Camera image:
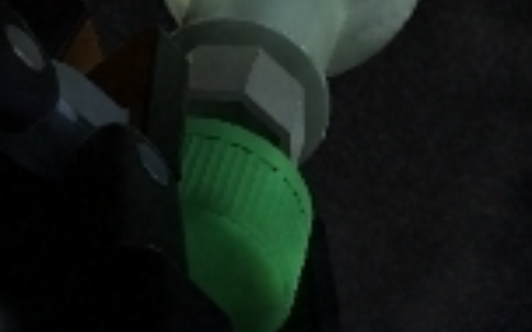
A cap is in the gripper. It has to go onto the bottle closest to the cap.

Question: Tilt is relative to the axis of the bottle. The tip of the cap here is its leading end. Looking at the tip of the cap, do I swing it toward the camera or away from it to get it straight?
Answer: Away

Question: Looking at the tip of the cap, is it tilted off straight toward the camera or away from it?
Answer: Toward

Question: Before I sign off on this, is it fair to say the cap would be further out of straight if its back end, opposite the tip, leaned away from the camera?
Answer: Yes

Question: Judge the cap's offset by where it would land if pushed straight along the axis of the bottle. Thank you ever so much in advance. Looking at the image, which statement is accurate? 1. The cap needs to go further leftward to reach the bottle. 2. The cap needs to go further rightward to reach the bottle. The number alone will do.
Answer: 1

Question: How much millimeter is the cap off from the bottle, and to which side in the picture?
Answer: 1.0 mm to the right
